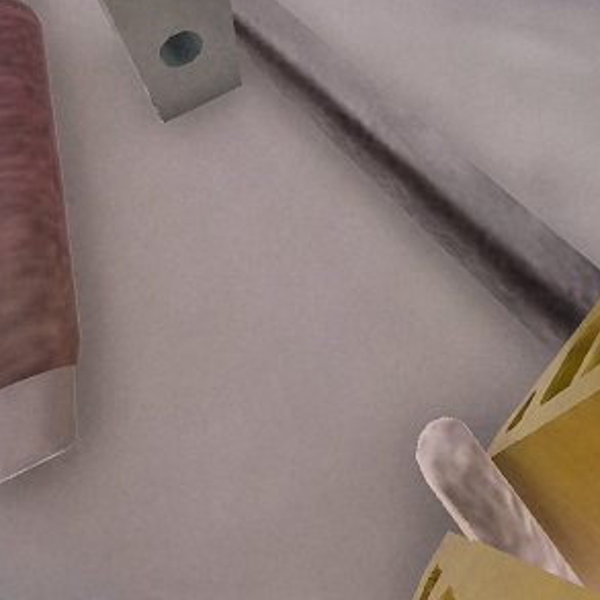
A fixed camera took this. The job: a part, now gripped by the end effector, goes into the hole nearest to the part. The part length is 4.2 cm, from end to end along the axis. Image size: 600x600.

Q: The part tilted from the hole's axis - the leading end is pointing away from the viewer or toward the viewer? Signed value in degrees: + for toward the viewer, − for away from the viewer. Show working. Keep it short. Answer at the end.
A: If it were straight, the part would be seen about 106° from end-on
It's seen about 129° from end-on
Its tail end leans 129 - 106 = 23° away from the viewer, so its leading end points toward the viewer
So: 23
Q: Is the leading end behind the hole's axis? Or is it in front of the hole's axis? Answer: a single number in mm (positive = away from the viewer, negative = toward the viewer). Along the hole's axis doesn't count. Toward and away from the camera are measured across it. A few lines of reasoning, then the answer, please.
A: Leading end at (438, 440), hole at (181, 49)
Gap along the axis ≈ 73.0 mm
Pushed straight in, it lands at (187, 56)
Its miss has a component of 8.4 px away from the viewer
Scale that way ≈ 3.29 px/mm
Offset = 8.4 / 3.29 = 2.6 mm
So: 2.6
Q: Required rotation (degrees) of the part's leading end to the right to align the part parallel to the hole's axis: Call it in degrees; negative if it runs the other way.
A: 3
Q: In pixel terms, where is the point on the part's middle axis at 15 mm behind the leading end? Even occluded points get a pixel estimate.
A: (515, 545)
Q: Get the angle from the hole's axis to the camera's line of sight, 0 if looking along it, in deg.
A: 48°
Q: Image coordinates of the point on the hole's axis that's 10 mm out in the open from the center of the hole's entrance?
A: (203, 83)
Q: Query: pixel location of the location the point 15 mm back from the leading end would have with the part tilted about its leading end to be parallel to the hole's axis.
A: (539, 596)
